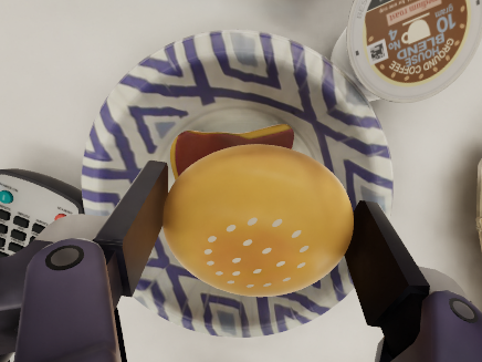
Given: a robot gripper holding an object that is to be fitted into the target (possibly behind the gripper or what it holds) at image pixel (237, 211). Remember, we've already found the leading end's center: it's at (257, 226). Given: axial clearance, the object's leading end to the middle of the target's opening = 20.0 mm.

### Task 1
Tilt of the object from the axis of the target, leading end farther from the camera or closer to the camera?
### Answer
Closer

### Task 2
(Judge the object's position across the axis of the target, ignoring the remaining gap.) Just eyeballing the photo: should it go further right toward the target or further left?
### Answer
It should go further left.

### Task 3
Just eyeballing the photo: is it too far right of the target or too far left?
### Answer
It's too far right.
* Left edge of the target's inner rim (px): (95, 197)
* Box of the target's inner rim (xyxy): [97, 52, 377, 328]
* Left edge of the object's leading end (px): (167, 218)
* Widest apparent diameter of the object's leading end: 181 px
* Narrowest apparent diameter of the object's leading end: 134 px
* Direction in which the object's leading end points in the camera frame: [0.02, -0.67, 0.75]
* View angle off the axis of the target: 16°
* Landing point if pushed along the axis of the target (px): (256, 212)
